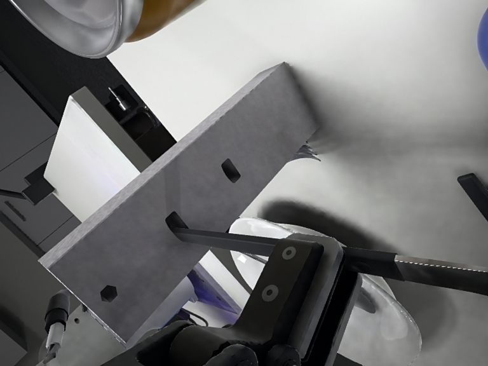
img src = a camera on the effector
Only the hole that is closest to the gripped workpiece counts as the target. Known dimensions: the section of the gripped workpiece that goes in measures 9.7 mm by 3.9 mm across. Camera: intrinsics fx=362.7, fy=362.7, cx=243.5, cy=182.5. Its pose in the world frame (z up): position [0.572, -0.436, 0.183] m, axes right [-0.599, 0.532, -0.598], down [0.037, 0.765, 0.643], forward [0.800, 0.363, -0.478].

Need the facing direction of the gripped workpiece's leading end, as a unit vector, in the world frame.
[0.98, -0.14, 0.12]
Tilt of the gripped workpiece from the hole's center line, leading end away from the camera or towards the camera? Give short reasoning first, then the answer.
Leading end at (177, 234)
50 mm back along its center line: (250, 245)
If it were straight, that would be at (233, 244)
The difference has a component of 18.0 px away from the camera
At about 1.94 px/mm, that's 18.0 / 1.94 = 9.3 mm
Its back end leans asin(9.3 / 50) = 11° that way, so its leading end points towards the camera
Answer: Towards
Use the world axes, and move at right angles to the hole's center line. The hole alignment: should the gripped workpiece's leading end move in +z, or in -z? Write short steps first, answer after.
Move down in the image ≈ -4.5 mm, along [0.00, 0.62, 0.79]
Move away from the camera ≈ -0.1 mm, along [0.00, 0.79, -0.62]
z: -4.5 × 0.79 + -0.1 × -0.62 = -3.5 mm
Answer: -z
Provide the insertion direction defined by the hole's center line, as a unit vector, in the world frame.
[1.00, 0.00, 0.00]
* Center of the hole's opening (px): (176, 225)
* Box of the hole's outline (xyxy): [165, 211, 189, 238]
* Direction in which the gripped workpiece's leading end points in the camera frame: [-0.74, 0.00, 0.68]
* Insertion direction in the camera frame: [-0.60, 0.04, 0.80]
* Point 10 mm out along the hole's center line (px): (185, 226)
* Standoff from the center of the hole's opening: 2.3 mm
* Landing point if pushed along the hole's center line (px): (175, 234)
